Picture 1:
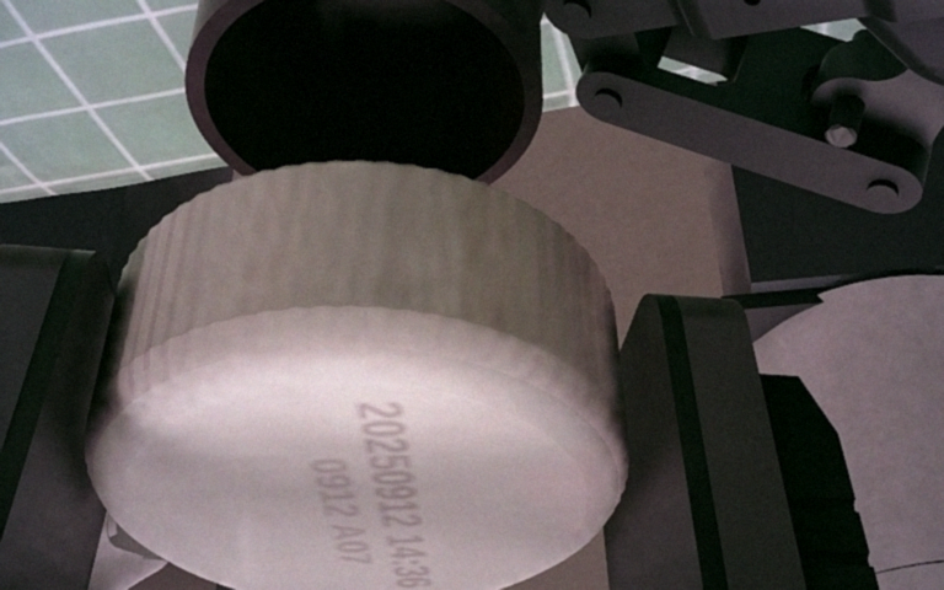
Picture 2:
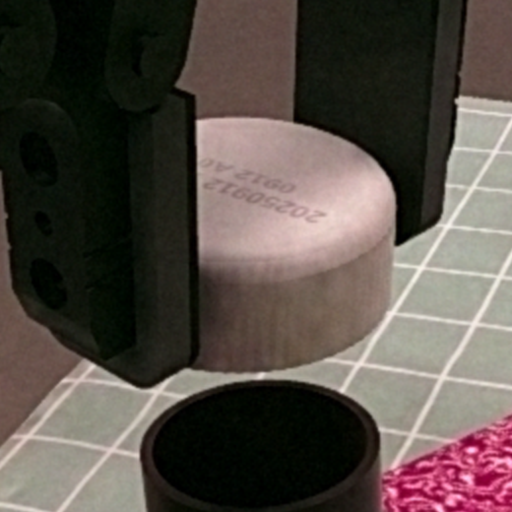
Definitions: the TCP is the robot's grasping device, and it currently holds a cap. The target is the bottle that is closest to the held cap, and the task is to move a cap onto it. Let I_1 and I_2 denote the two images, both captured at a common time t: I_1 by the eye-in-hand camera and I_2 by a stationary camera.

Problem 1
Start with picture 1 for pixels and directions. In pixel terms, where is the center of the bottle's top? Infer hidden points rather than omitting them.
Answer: (366, 108)

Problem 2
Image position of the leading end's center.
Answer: (369, 336)

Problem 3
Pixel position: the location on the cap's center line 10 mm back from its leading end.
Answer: (364, 436)

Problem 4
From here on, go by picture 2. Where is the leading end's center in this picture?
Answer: (236, 287)

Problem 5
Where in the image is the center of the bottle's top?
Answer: (258, 441)

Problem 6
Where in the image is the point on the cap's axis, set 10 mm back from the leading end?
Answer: (237, 222)

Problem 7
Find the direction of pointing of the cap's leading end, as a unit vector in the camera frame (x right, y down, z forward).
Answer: [0.02, 0.83, 0.56]

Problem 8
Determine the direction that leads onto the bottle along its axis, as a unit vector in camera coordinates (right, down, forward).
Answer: [0.09, 0.87, 0.49]

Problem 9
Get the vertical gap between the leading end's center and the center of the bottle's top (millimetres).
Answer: 25.8 mm

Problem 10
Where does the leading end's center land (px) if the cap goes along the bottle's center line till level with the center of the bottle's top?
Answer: (248, 446)

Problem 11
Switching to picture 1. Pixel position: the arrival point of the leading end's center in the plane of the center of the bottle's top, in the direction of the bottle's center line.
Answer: (384, 112)

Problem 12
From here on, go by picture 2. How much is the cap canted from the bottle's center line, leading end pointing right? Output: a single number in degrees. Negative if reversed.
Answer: -4

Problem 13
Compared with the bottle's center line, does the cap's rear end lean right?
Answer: yes

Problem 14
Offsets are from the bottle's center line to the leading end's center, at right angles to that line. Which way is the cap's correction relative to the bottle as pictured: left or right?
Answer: Right

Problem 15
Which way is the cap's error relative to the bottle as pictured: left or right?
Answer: Left

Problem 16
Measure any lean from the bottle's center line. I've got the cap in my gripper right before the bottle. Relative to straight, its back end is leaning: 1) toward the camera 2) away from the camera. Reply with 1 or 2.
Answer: 1

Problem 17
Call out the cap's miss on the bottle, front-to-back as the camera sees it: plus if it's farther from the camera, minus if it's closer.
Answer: -1.1 mm

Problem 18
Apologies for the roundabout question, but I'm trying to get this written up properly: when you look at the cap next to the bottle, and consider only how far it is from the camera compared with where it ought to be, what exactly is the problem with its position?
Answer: It's too close to the camera
